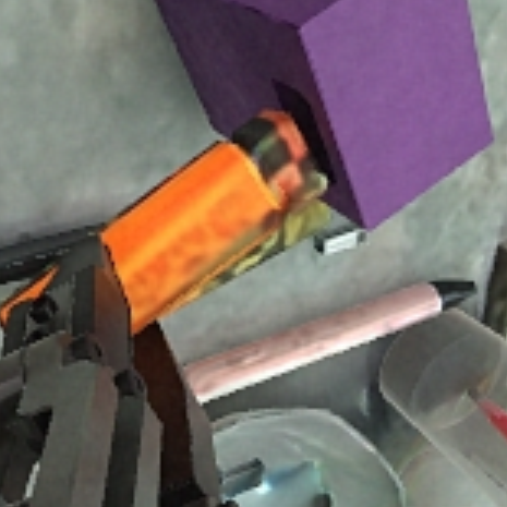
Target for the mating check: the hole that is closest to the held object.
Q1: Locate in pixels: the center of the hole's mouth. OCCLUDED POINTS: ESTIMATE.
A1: x=305, y=134
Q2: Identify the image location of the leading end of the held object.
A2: x=302, y=146
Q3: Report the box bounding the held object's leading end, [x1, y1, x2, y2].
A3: [272, 106, 329, 184]
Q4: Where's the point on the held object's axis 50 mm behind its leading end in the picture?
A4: x=133, y=271
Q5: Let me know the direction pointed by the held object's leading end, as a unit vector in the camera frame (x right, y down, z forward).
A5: [0.80, -0.60, 0.04]
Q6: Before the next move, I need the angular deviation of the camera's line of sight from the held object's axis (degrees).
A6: 73 deg
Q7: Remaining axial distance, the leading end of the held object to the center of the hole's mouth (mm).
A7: 2.5 mm
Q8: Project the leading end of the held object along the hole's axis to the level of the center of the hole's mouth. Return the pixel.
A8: x=310, y=140
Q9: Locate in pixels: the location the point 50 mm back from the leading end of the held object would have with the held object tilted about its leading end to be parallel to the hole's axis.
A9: x=131, y=267
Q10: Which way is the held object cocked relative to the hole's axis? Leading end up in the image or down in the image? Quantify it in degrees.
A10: Up, 1 deg
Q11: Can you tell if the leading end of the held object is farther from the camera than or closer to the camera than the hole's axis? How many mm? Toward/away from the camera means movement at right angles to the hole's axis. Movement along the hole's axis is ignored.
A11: Closer, 0.7 mm
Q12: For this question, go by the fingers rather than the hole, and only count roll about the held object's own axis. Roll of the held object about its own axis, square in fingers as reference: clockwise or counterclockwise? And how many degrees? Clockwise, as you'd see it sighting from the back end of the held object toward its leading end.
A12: Counterclockwise, 9 deg
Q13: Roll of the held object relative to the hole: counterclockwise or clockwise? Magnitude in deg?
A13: Counterclockwise, 18 deg
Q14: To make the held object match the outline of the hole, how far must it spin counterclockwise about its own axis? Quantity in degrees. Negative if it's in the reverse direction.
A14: -18
